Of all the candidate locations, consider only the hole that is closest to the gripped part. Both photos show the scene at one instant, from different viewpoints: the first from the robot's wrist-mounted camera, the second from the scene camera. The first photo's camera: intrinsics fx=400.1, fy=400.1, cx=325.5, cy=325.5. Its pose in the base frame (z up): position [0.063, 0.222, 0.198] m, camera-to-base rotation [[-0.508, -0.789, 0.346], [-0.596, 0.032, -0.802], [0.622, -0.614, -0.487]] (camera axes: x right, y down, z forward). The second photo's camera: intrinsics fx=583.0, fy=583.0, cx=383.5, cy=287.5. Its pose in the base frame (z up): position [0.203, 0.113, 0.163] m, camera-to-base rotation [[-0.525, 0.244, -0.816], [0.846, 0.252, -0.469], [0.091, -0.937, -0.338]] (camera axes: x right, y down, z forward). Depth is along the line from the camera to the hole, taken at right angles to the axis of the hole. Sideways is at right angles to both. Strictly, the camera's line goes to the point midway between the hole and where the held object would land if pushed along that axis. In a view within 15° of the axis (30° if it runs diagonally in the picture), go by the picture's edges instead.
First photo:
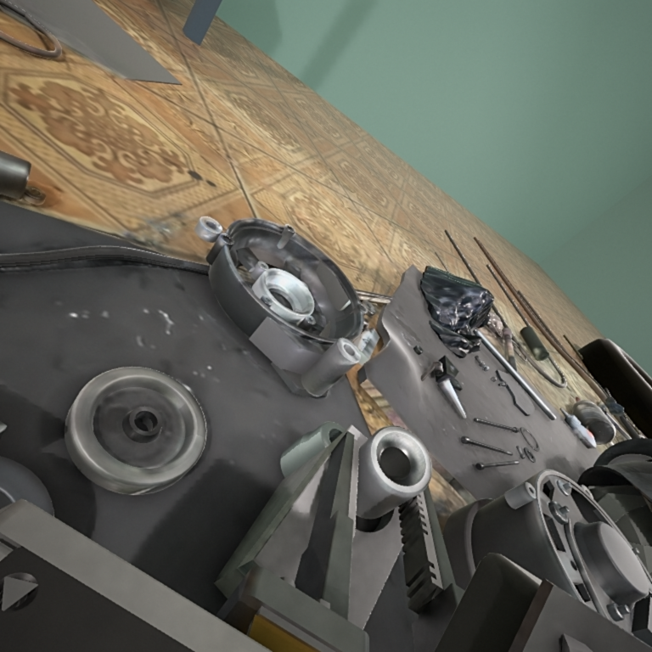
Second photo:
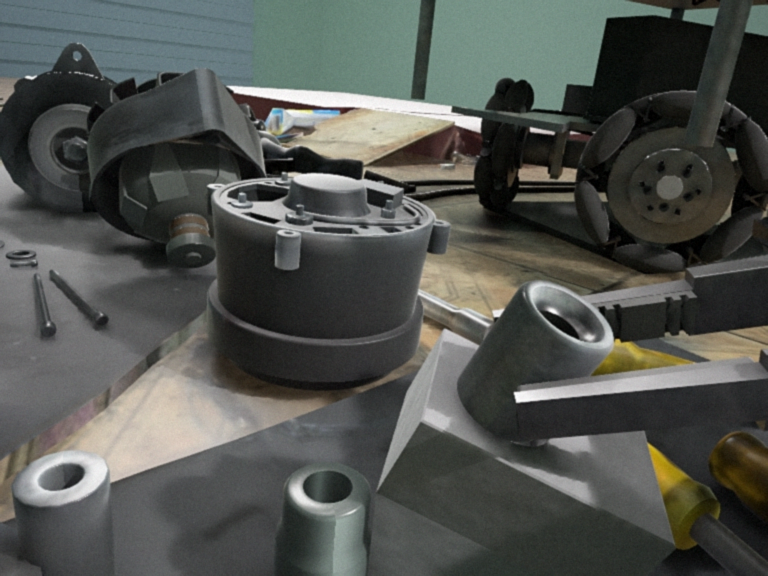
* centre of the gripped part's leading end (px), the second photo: (499, 402)
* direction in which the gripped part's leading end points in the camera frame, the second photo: [-0.38, 0.75, 0.54]
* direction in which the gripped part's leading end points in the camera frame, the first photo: [-0.31, 0.60, 0.74]
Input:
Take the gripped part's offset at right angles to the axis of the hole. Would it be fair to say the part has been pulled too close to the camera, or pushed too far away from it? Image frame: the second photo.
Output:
pulled
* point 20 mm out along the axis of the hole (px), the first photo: (387, 483)
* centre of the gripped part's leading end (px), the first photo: (366, 485)
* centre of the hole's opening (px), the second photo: (507, 405)
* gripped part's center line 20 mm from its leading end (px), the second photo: (537, 353)
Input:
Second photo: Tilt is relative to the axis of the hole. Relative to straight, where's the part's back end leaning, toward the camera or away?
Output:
It's leaning toward the camera.
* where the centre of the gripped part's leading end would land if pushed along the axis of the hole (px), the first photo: (364, 486)
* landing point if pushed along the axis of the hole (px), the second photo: (497, 405)
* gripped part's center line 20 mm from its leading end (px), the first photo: (385, 471)
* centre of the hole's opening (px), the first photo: (365, 495)
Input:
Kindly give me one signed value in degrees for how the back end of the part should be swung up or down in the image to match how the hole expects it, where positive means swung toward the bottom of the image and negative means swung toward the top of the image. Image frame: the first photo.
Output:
+3°
